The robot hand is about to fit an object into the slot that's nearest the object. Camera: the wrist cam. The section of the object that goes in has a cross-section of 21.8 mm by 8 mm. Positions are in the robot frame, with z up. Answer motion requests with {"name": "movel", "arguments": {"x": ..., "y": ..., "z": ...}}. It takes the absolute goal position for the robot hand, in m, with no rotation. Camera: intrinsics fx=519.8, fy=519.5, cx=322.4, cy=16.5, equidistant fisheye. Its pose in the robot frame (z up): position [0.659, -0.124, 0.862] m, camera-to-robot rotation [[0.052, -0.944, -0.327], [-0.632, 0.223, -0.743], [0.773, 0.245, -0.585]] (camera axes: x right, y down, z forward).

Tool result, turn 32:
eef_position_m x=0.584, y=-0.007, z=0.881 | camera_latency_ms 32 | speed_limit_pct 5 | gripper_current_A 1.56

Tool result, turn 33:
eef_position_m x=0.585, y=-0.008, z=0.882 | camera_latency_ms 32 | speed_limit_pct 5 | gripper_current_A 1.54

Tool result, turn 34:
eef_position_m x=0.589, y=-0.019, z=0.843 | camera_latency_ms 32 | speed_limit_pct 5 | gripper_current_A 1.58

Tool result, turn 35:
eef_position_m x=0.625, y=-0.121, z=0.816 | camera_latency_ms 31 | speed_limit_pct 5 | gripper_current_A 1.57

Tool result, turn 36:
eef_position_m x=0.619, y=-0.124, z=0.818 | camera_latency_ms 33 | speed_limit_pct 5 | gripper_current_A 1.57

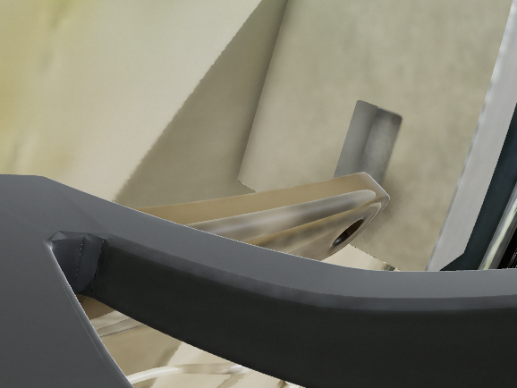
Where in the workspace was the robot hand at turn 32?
x=0.584, y=-0.007, z=0.881

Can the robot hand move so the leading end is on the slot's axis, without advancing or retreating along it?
{"name": "movel", "arguments": {"x": 0.629, "y": -0.128, "z": 0.811}}

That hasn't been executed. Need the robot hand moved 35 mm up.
{"name": "movel", "arguments": {"x": 0.619, "y": -0.124, "z": 0.853}}

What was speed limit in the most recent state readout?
5%
